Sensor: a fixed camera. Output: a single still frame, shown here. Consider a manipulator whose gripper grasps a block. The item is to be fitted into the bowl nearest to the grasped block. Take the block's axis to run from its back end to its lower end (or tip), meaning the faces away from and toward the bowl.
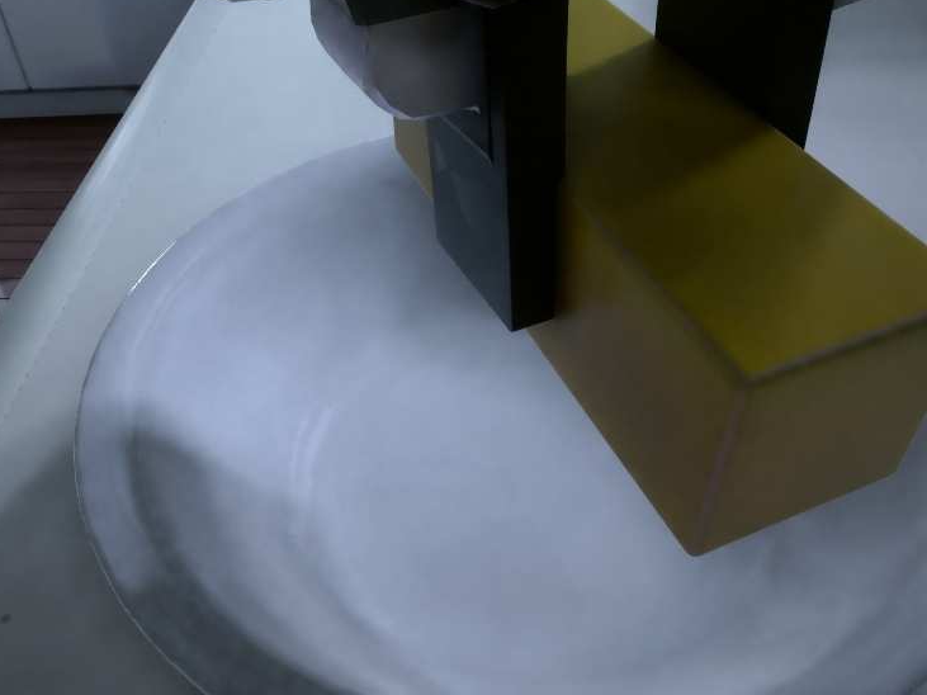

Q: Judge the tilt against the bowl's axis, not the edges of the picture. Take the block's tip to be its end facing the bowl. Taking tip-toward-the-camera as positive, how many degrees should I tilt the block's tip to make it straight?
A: 2 degrees
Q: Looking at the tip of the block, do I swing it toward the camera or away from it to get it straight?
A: Toward
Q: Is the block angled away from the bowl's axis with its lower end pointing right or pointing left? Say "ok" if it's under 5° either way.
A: ok
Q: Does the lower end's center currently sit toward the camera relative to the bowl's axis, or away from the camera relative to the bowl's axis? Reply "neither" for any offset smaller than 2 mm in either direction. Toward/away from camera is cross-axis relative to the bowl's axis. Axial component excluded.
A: Toward
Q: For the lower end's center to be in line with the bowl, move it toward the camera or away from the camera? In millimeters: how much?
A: Away, 9.8 mm
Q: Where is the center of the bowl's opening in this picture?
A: (528, 337)
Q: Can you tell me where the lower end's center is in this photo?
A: (598, 282)
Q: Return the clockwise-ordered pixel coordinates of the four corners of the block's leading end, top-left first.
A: (393, 151), (543, 113), (899, 476), (689, 564)
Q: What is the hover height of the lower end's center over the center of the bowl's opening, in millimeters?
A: 19.5 mm
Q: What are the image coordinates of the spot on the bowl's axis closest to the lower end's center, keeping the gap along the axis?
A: (531, 236)
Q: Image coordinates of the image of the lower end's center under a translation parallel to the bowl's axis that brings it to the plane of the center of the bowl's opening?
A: (588, 386)
